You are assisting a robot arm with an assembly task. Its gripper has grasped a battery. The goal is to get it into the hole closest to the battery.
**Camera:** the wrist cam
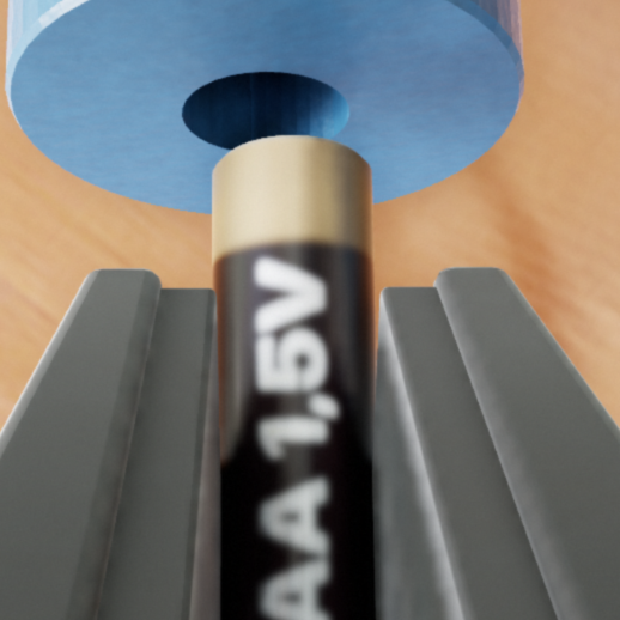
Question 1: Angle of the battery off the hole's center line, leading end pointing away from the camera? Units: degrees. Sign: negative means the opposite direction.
0

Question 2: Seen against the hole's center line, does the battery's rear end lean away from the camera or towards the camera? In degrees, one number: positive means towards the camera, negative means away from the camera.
0

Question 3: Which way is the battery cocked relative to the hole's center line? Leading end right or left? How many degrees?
0°

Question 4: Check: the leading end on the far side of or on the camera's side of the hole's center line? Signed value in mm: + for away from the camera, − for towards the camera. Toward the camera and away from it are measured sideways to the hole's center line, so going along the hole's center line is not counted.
-2.5

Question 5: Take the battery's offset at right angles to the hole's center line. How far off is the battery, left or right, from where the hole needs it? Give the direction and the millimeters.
1.7 mm right

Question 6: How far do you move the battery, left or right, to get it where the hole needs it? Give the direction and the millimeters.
1.7 mm left
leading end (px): (291, 150)
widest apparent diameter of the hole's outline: 168 px
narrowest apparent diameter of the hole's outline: 82 px
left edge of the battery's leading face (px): (217, 150)
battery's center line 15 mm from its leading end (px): (294, 371)
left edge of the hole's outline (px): (181, 116)
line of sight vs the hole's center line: 62°
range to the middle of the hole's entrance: 8.8 cm
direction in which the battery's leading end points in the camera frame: [-0.01, -0.98, 0.20]
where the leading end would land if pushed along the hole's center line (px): (290, 96)
